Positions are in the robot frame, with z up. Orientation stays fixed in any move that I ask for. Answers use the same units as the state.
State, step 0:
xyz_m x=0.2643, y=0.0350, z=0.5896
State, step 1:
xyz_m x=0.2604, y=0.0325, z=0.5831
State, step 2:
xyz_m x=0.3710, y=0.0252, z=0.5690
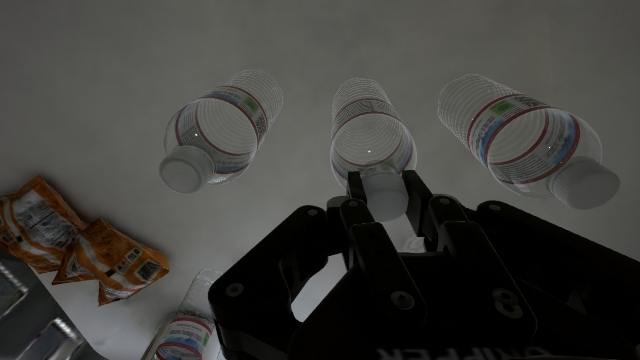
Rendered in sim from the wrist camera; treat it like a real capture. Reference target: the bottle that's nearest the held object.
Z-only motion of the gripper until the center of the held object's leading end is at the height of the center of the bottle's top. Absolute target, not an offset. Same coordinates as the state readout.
x=0.3710, y=0.0252, z=0.5527
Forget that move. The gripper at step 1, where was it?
x=0.2604, y=0.0325, z=0.5831
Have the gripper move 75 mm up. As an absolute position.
x=0.3710, y=0.0252, z=0.6440
